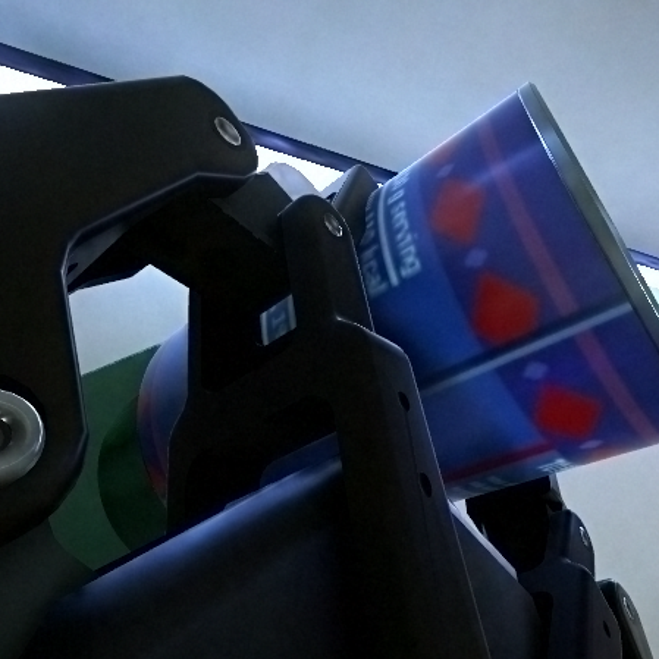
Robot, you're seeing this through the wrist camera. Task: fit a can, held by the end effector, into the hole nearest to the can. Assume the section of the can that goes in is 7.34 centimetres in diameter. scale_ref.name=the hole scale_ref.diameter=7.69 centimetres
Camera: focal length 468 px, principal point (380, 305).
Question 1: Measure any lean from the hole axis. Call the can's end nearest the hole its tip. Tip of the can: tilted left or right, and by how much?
Left by 18°
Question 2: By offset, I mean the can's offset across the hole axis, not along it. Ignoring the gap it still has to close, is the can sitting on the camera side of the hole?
Yes
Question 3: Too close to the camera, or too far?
Too close.
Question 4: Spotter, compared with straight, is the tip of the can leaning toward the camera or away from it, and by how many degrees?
Away from the camera, 3°
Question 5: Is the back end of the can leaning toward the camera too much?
Yes
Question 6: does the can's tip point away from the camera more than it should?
yes
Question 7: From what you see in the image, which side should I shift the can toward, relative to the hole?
The right
